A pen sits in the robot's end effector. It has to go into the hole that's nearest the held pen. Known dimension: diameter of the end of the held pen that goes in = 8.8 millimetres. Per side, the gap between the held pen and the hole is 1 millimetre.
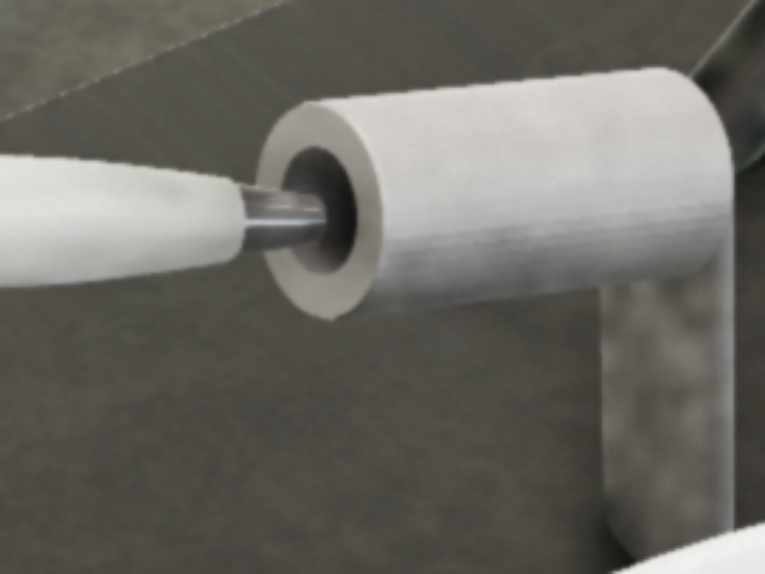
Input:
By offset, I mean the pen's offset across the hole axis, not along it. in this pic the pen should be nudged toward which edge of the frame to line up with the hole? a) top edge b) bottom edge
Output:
a
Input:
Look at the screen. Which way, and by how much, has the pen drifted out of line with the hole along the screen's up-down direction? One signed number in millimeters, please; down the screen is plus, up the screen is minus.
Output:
+0.7 mm
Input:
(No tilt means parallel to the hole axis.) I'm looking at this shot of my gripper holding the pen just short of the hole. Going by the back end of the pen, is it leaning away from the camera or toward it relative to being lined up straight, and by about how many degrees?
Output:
Away from the camera, 8.7°
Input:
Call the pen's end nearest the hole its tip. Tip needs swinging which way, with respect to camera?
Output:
Away from the camera.
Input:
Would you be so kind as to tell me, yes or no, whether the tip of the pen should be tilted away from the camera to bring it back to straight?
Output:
Yes
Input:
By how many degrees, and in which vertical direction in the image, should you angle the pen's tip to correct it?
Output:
5.2° up
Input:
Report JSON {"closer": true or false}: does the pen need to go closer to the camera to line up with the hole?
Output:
{"closer": false}
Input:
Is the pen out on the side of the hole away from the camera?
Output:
No
